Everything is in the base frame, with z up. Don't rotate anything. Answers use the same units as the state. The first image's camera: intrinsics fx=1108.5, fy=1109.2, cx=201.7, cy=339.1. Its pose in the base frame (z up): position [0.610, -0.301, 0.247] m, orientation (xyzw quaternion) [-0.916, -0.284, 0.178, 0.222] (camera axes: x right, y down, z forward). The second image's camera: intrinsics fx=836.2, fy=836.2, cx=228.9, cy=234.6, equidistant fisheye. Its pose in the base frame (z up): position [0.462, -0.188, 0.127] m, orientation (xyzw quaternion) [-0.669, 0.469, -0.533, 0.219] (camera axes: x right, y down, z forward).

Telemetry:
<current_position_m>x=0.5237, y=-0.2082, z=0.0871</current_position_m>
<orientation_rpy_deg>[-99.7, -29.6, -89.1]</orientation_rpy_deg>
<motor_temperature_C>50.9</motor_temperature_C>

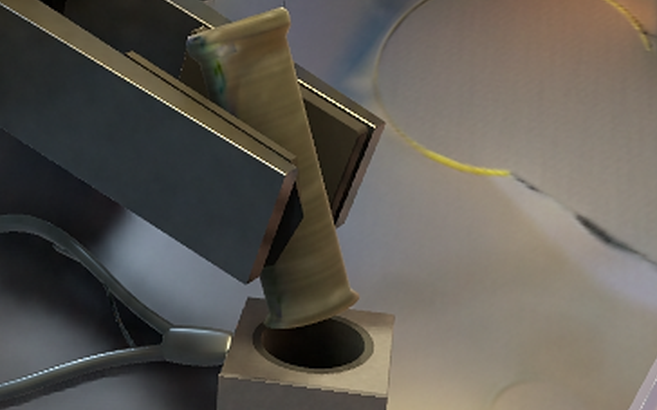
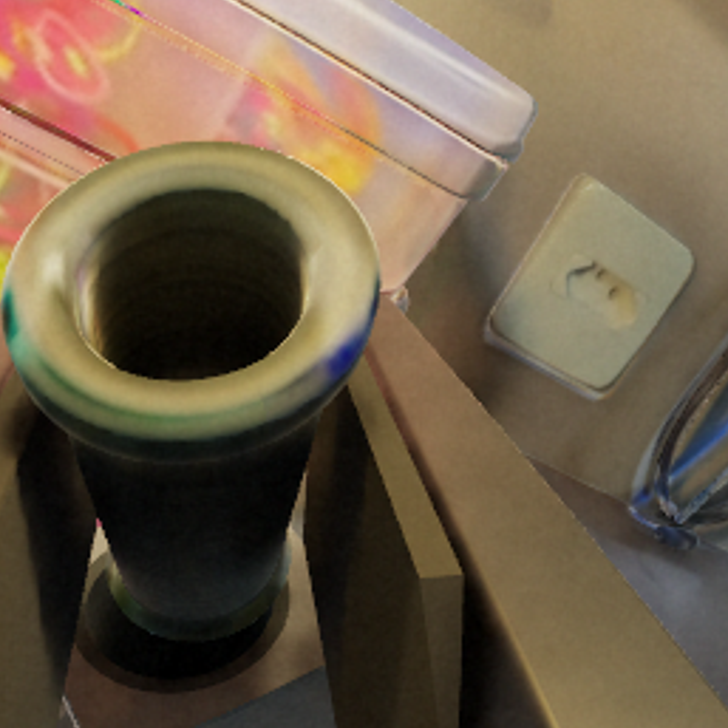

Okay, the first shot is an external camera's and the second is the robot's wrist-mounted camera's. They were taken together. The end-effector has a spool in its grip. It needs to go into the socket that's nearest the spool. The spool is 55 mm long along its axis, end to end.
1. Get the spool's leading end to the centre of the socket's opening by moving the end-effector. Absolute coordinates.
x=0.5243, y=-0.2103, z=0.0787
